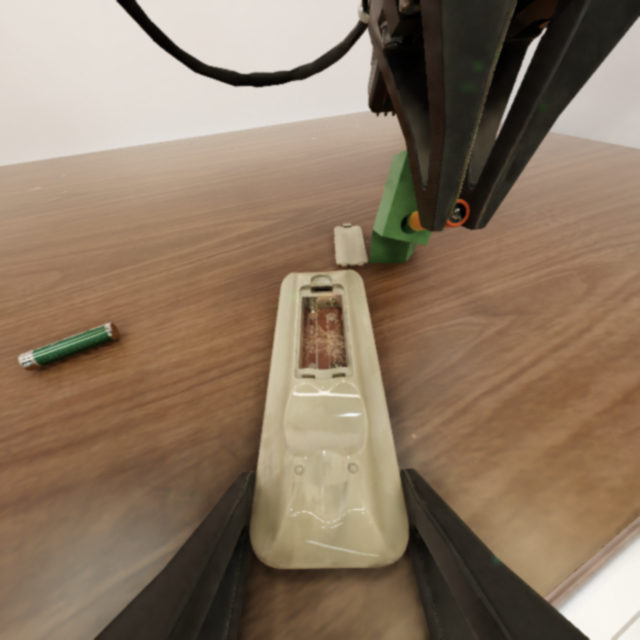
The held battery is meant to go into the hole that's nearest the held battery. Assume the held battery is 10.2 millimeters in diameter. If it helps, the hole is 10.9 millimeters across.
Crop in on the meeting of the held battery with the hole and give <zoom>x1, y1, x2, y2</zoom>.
<zoom>360, 160, 460, 260</zoom>
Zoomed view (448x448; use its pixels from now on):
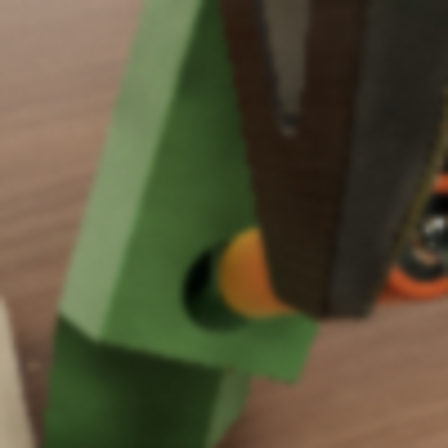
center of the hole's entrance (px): x=226, y=287
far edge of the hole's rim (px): x=265, y=301
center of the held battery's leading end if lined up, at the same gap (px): x=235, y=291
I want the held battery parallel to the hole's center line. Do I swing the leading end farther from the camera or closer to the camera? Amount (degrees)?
3.0 degrees closer
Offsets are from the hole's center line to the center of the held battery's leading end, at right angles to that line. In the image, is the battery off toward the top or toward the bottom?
Top
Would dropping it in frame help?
Yes
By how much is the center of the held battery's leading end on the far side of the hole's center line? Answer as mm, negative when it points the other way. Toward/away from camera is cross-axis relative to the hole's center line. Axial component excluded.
1.8
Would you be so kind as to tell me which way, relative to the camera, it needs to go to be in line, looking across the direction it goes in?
Toward the camera
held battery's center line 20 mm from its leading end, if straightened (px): x=321, y=292
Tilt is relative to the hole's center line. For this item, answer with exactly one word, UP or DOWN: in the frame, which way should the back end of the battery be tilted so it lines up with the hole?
DOWN
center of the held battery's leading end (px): x=259, y=273
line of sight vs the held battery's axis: 19.2 degrees
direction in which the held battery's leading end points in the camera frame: [0.01, -0.30, 0.95]
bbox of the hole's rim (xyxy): [182, 241, 270, 333]
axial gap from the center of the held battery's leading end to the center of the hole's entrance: 3.6 mm
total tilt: 9.4 degrees
